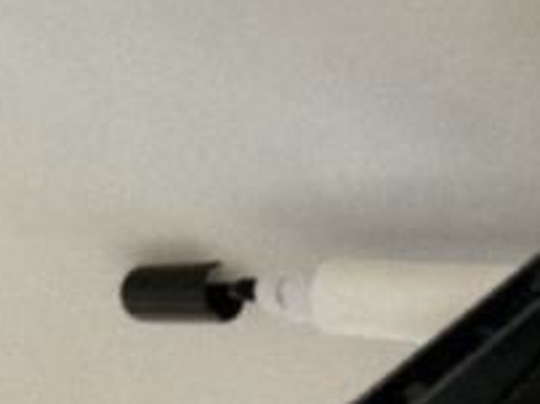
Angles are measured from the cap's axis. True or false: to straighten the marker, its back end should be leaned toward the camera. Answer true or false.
true
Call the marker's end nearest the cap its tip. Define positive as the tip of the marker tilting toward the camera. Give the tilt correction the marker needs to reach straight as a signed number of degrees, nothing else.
-3
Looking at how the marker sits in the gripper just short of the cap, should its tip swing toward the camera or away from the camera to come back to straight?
Its tip should swing 3° away from the camera.
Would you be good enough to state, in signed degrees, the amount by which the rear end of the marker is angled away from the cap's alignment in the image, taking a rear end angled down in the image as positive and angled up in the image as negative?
+4°
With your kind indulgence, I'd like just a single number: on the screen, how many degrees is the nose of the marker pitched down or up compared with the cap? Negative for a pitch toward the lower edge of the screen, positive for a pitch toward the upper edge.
+4°
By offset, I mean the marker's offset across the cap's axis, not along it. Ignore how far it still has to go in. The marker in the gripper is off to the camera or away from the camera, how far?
To the camera, 8 mm.
